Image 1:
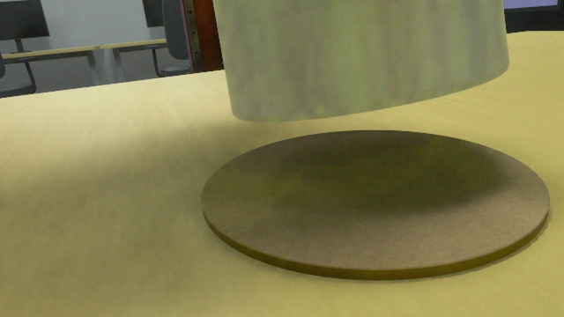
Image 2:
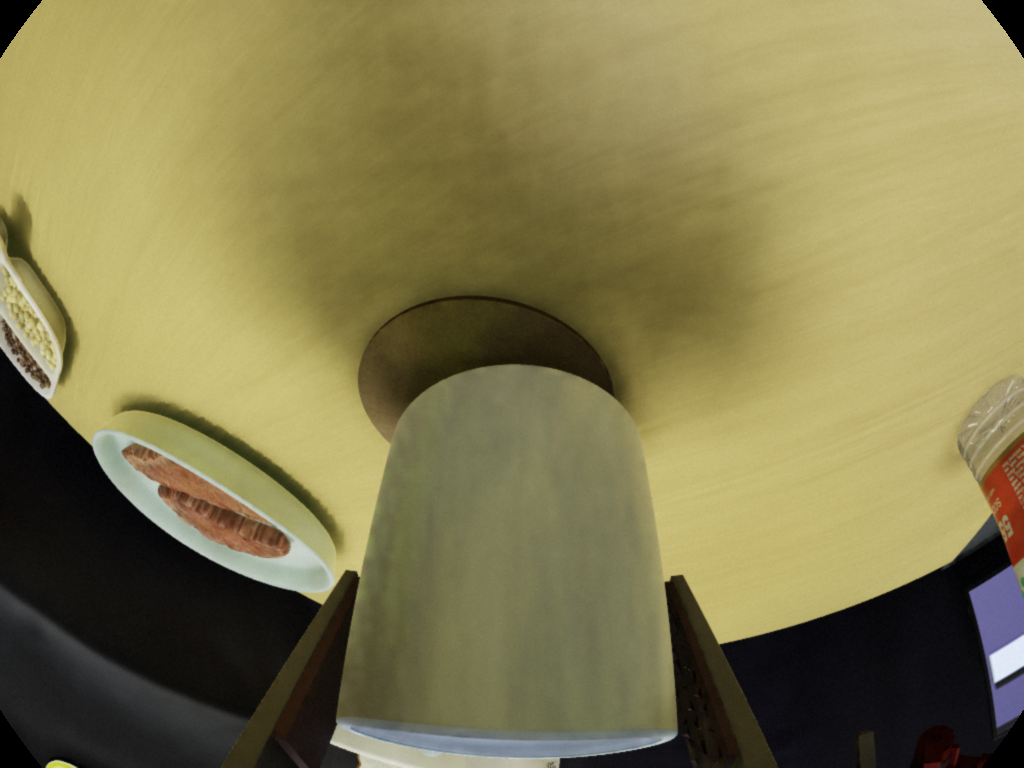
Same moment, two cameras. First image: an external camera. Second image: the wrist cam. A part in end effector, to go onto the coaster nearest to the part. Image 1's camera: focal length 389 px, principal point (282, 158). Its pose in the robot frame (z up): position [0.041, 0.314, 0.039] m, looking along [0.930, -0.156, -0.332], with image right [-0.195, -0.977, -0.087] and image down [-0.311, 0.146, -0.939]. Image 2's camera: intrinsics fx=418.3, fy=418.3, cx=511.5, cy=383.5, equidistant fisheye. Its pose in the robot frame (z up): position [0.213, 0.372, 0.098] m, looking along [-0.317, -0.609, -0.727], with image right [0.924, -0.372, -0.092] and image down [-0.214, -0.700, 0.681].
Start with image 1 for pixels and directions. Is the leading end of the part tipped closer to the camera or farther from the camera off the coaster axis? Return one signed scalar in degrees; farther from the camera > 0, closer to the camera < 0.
-3
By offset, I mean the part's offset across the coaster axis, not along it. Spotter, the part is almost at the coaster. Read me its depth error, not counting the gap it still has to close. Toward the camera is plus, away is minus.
-15.1 mm
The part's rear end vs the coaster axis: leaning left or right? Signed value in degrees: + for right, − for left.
-7
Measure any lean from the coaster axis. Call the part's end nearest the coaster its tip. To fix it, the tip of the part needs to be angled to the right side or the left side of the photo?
It needs to be angled to the left side.
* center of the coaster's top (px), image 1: (359, 173)
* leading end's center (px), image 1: (360, 91)
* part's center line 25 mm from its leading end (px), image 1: (349, 13)
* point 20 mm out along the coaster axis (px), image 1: (358, 111)
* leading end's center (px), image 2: (516, 466)
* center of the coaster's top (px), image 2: (482, 412)
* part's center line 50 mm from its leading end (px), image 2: (511, 600)
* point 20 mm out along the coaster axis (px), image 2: (474, 454)
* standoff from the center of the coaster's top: 23.3 mm
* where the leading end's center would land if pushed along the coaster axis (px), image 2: (521, 416)
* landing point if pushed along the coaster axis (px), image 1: (361, 157)
